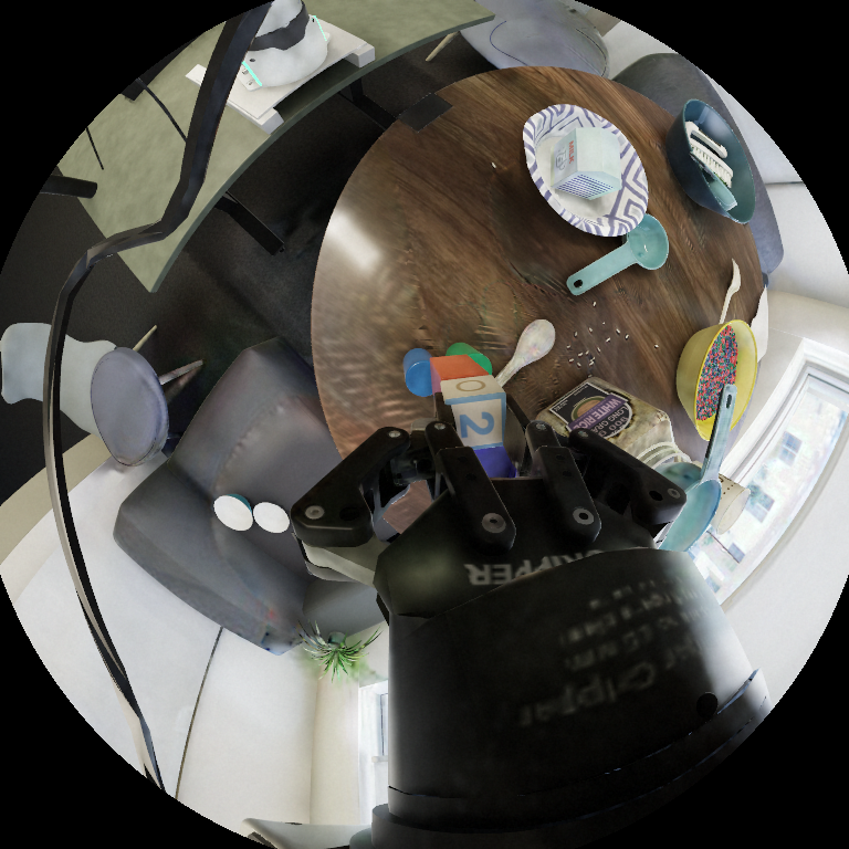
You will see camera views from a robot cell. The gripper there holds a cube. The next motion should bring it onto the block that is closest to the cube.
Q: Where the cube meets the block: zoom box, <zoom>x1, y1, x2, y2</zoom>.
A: <zoom>410, 320, 530, 440</zoom>
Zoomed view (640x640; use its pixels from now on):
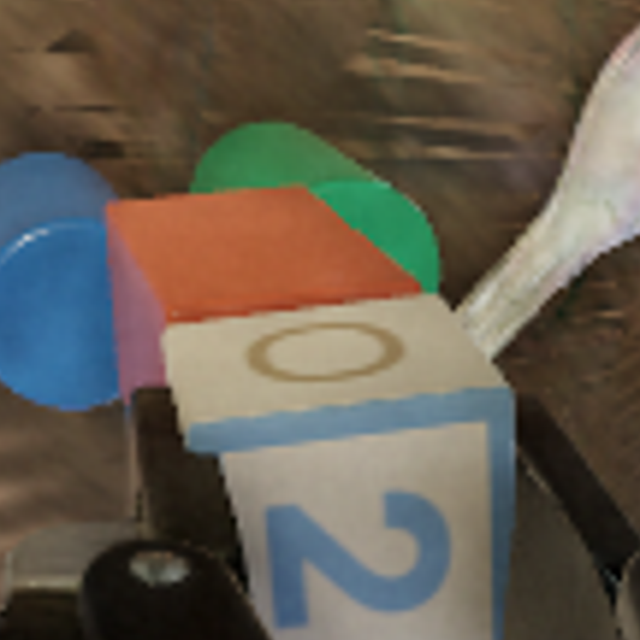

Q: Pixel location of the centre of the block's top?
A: [302, 418]

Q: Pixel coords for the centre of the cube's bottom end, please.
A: [313, 436]

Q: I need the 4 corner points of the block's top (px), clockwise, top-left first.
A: [163, 305], [426, 280], [429, 523], [181, 553]

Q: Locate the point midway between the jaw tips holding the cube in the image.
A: [329, 476]

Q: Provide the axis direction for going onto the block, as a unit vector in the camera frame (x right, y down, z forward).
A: [-0.10, -0.40, 0.91]

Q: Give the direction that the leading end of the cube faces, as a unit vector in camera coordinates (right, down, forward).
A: [-0.02, -0.43, 0.90]

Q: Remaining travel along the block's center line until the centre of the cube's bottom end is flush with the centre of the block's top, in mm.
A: 5 mm

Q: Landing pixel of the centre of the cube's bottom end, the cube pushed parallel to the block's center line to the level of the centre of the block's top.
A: [302, 421]

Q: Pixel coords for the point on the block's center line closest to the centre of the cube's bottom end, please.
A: [313, 434]

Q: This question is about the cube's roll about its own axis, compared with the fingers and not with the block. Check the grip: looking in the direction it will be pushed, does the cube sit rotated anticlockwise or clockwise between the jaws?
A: It sits rotated anticlockwise between the jaws.

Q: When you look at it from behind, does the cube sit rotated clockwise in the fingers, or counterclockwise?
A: counterclockwise

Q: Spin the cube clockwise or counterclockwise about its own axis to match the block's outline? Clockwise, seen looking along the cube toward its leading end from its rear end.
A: Clockwise

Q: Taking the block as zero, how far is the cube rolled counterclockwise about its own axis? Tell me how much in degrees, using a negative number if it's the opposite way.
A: +3

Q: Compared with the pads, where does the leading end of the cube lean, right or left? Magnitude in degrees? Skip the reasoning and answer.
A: 0°

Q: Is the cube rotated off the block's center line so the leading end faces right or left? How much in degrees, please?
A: Right, 4°

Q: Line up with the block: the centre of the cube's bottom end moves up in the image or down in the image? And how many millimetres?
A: 0 mm
